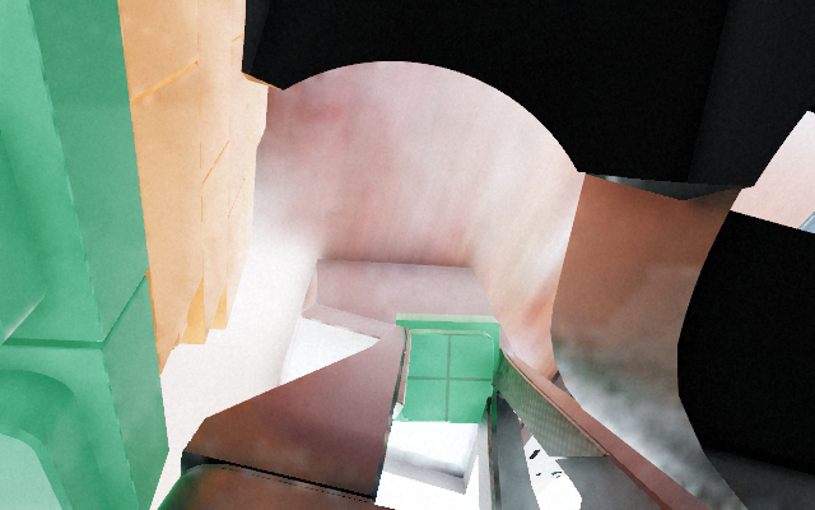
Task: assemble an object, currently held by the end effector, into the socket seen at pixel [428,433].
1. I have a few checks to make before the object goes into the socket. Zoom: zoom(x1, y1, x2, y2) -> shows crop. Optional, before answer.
zoom(220, 90, 630, 500)
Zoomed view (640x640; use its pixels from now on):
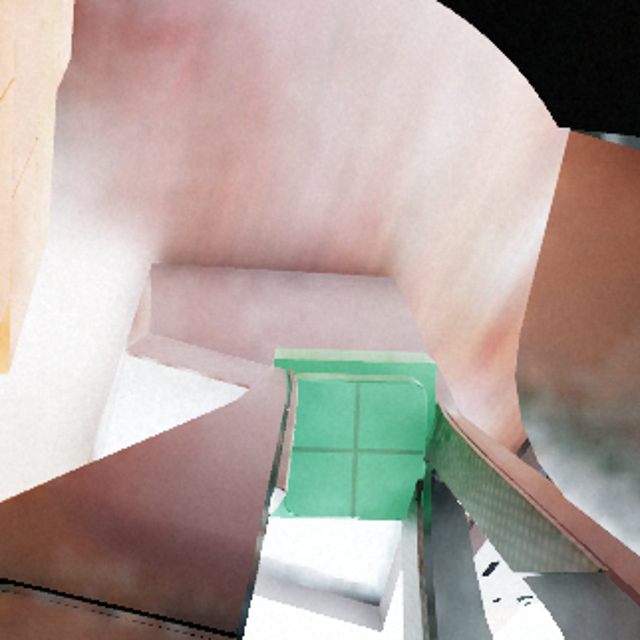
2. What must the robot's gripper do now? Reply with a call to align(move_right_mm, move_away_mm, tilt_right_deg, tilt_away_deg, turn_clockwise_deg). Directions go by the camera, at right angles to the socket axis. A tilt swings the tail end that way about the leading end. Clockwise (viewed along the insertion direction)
align(-5.6, 26.2, -4, 1, 13)
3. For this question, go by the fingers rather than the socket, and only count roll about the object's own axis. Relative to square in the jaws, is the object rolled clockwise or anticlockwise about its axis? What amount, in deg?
Anticlockwise, 12°
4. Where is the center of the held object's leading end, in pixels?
(347, 424)
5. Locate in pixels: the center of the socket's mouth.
(325, 535)
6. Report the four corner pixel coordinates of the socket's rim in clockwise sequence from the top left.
(267, 437), (427, 482), (382, 632), (226, 587)
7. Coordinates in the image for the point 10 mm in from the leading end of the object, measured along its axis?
(352, 442)
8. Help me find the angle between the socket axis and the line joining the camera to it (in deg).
30°
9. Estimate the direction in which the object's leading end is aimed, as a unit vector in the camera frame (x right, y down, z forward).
[-0.01, -0.06, 1.00]
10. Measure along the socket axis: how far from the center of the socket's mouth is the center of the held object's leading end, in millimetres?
4 mm
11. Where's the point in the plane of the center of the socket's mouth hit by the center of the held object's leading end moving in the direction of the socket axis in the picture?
(347, 418)
